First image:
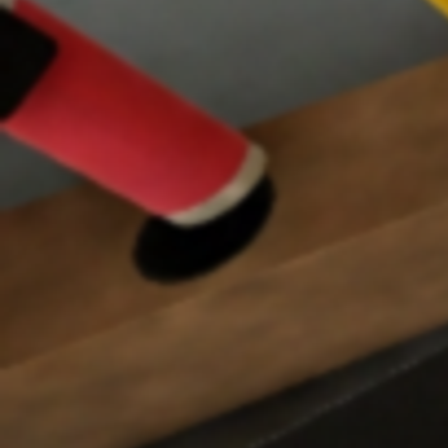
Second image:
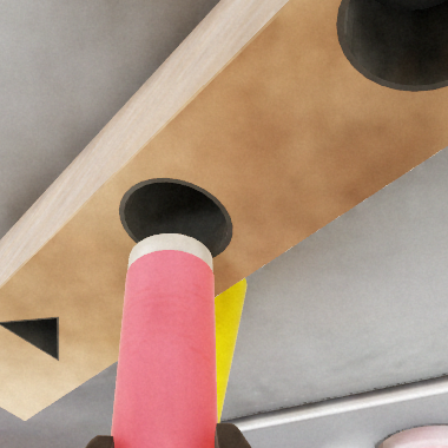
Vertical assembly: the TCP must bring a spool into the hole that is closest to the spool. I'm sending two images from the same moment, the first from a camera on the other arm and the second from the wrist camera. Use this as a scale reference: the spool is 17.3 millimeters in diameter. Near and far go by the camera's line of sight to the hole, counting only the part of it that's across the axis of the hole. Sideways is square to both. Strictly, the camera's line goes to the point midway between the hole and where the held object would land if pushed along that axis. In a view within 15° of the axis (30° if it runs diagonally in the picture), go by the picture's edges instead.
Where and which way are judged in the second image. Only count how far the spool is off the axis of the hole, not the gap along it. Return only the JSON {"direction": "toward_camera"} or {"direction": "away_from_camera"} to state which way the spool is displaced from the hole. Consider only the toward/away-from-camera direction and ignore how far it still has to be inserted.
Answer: {"direction": "away_from_camera"}
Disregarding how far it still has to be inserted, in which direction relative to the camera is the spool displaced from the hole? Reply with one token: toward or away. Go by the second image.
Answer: away
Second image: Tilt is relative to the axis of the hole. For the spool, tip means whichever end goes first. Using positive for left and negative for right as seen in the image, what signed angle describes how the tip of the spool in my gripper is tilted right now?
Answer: 11.9°
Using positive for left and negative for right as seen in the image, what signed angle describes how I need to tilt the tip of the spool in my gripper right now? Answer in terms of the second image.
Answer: -11.9°
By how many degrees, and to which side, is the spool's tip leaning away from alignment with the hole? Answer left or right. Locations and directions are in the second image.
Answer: 11.9 degrees, left
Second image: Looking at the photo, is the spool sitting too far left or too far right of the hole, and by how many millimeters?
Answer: Too far right, 1.5 mm
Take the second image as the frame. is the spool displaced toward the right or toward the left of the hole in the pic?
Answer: toward the right
